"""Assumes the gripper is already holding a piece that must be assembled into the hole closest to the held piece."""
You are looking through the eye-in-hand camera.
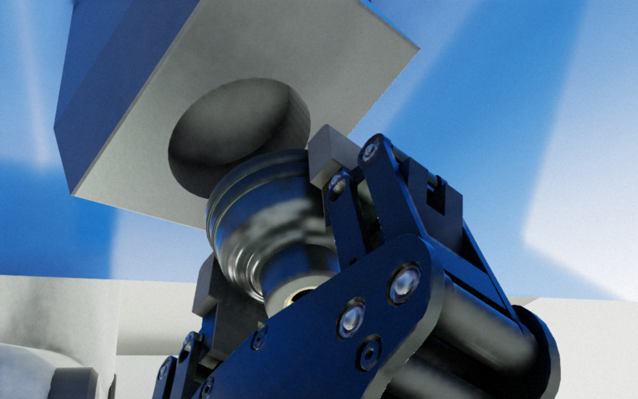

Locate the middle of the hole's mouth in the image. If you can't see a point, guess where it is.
[242, 143]
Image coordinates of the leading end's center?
[284, 211]
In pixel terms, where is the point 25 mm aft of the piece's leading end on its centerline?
[303, 282]
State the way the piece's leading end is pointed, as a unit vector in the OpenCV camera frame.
[-0.22, -0.65, 0.73]
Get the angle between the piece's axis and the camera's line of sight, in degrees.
43 degrees
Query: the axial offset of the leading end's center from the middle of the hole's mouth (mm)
31 mm
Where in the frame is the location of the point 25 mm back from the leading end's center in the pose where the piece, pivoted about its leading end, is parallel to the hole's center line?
[325, 281]
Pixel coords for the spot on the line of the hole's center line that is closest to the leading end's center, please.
[283, 213]
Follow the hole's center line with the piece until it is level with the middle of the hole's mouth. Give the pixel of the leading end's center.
[243, 141]
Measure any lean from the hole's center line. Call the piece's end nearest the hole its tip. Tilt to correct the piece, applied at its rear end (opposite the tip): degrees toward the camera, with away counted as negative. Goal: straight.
-8°
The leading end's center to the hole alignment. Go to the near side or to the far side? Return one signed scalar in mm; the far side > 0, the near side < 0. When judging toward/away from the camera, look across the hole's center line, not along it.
1
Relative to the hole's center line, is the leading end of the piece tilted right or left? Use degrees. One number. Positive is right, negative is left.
11
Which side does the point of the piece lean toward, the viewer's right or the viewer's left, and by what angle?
The viewer's right, 11°
